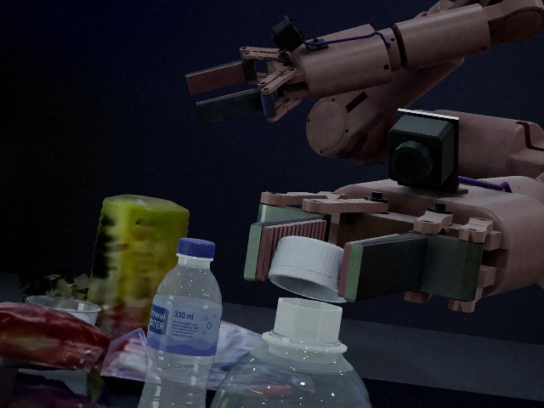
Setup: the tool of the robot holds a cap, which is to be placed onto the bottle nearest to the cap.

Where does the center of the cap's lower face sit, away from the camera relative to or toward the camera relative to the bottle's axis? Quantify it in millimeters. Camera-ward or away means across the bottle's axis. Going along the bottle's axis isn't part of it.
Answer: Can't tell exactly from this view: probably between 12.0 mm toward and 0.0 mm. A closer look or another angle would help.
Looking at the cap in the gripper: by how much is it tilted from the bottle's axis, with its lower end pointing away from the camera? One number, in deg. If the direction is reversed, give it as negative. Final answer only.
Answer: -19.0
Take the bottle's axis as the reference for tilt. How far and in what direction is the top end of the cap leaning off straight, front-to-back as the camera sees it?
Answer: 19.0° away from the camera
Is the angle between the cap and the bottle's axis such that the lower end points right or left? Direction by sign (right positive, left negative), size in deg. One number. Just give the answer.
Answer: -7.1
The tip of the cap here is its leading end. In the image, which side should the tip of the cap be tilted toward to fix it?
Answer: Right
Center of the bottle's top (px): (310, 304)
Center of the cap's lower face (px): (308, 288)
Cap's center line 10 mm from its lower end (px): (315, 262)
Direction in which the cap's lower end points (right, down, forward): [-0.28, 0.93, -0.25]
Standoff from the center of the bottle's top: 6.0 mm
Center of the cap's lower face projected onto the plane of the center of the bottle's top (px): (305, 305)
